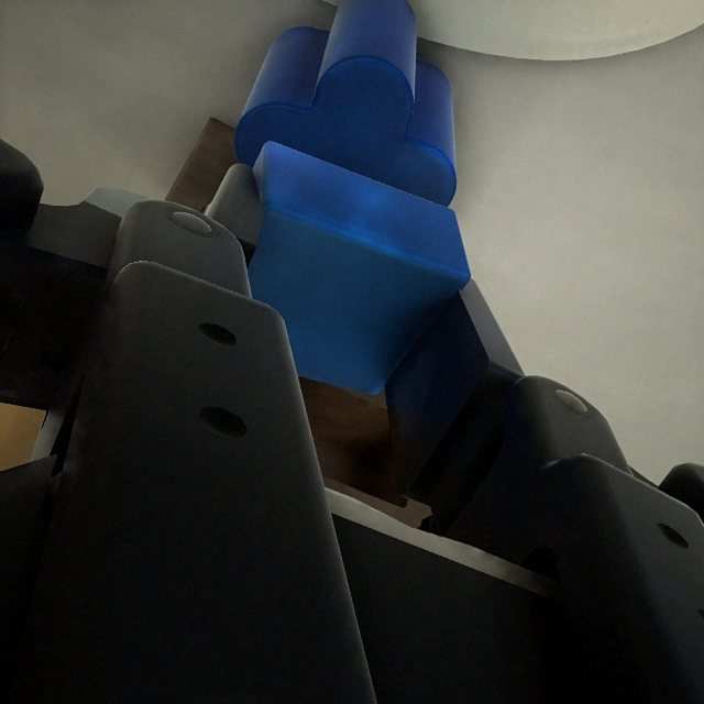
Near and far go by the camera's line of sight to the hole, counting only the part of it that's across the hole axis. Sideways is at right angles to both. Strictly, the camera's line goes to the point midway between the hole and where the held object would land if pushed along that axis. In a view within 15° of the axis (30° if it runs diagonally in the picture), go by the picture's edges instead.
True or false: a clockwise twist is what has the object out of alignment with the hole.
False
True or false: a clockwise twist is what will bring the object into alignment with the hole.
True
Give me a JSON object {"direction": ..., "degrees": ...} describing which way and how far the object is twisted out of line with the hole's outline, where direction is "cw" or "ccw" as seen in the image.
{"direction": "ccw", "degrees": 11}
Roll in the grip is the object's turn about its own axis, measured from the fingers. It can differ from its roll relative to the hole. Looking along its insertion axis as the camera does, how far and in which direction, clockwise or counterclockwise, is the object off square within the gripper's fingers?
It's 12° counterclockwise off square in the fingers.
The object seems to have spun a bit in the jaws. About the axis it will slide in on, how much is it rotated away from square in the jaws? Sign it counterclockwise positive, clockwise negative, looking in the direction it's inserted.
12°
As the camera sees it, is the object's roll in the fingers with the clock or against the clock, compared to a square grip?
against the clock
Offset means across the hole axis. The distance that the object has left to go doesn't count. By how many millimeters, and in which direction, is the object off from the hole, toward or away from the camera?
2 mm away from the camera
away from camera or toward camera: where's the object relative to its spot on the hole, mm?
away from camera, 2 mm
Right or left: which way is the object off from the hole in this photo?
It's off to the left.
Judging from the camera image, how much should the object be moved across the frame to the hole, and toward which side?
13 mm toward the right
